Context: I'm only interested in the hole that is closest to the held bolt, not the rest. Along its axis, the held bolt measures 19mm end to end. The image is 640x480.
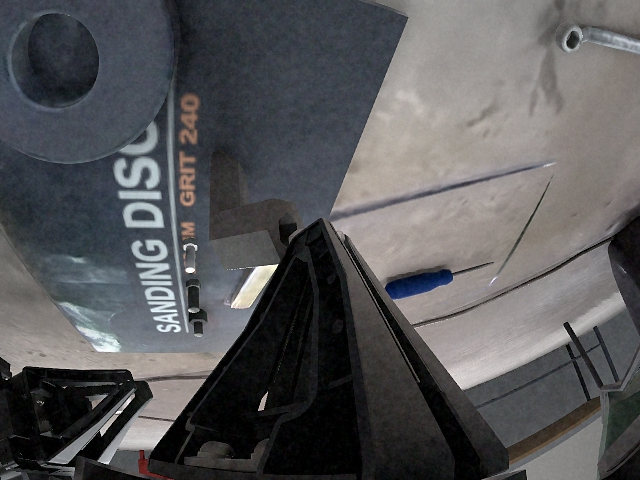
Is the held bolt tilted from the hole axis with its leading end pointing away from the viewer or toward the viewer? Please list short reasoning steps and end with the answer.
If it were straight, the held bolt would be seen about 59° from end-on
It's seen about 44° from end-on
Its back end leans 59 - 44 = 15° toward the viewer, so its leading end points away from the viewer
Answer: Away
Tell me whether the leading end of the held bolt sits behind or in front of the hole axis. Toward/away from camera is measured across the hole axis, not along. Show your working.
Leading end at (297, 244), hole at (288, 231)
Gap along the axis ≈ 3.9 mm
Pushed straight in, it lands at (287, 245)
Its miss has a component of 3.3 px toward the viewer
Scale that way ≈ 1.52 px/mm
Offset = 3.3 / 1.52 = 2.2 mm
Answer: In front
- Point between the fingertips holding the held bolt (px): (321, 240)
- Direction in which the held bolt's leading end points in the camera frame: [-0.74, 0.10, 0.67]
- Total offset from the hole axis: 5.4 mm
